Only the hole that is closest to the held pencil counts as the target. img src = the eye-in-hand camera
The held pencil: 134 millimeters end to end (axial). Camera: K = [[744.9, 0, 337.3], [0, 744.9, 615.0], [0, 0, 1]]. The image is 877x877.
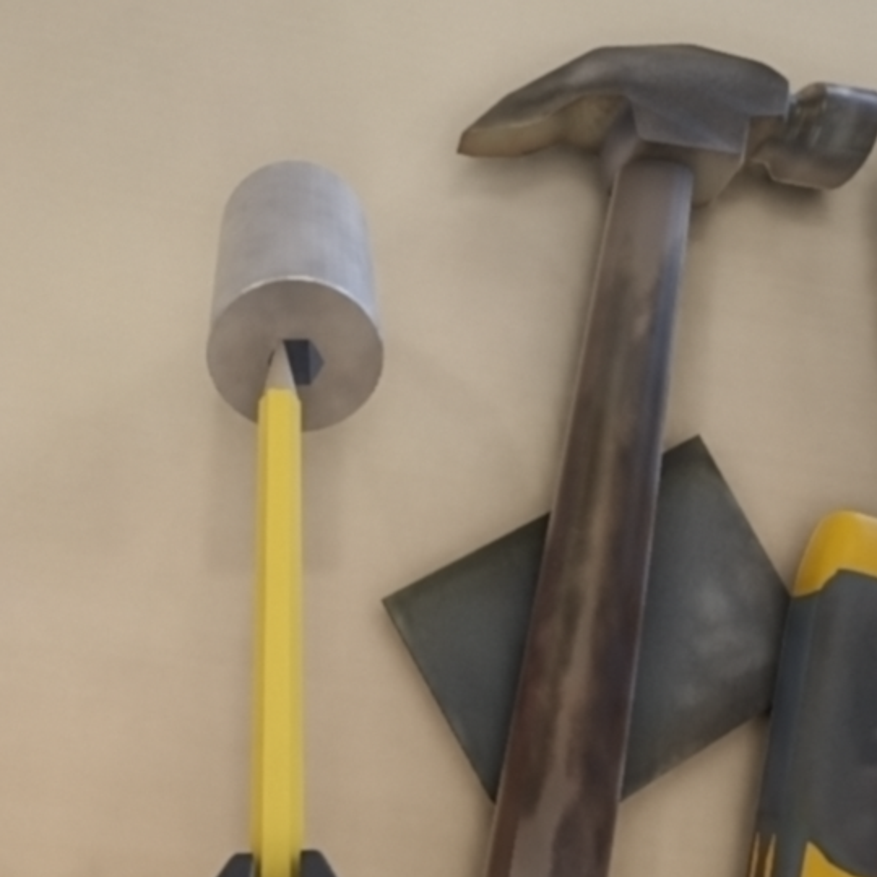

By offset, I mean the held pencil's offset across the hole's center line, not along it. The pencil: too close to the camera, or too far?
Too close

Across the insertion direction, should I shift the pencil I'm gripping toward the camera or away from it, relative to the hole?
I should shift it away from the camera.

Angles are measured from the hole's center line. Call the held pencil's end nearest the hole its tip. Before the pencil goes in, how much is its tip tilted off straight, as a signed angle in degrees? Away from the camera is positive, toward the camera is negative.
-12.6°

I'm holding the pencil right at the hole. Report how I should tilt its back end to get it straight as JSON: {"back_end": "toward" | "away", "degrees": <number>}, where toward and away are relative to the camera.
{"back_end": "toward", "degrees": 12.6}

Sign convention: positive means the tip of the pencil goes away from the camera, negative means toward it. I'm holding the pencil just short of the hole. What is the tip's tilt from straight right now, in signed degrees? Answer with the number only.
-12.6

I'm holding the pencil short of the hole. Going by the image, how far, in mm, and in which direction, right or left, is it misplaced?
3.3 mm, left
